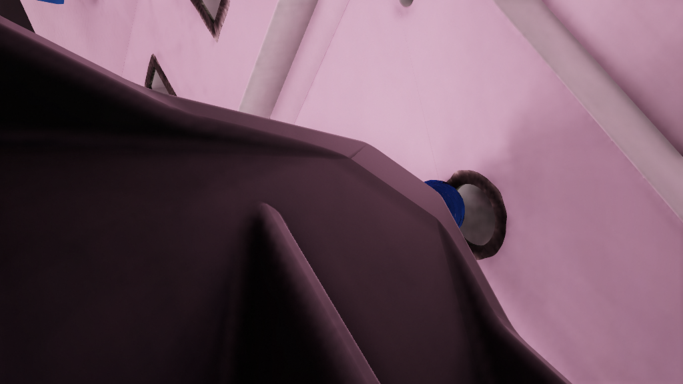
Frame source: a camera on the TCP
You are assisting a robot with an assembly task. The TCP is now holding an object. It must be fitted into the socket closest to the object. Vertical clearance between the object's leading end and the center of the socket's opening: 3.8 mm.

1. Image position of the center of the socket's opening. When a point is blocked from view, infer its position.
[471, 215]
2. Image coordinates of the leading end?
[436, 208]
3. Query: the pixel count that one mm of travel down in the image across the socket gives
7.3
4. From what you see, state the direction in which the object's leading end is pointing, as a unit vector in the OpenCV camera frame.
[0.46, -0.12, 0.88]
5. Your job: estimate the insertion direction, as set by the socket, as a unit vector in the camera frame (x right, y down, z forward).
[0.81, -0.18, 0.56]
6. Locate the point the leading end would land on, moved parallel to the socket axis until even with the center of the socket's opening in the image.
[457, 203]
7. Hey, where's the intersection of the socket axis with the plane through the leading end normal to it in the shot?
[451, 221]
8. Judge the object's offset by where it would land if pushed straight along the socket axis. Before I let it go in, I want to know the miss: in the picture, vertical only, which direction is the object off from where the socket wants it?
Up
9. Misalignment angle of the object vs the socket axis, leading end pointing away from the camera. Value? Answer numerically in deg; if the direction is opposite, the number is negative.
27
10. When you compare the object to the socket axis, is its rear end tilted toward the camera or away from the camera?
Toward
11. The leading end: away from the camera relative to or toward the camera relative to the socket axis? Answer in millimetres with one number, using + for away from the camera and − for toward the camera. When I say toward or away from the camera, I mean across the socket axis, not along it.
2.2
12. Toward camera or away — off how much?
2.2 mm away from the camera.
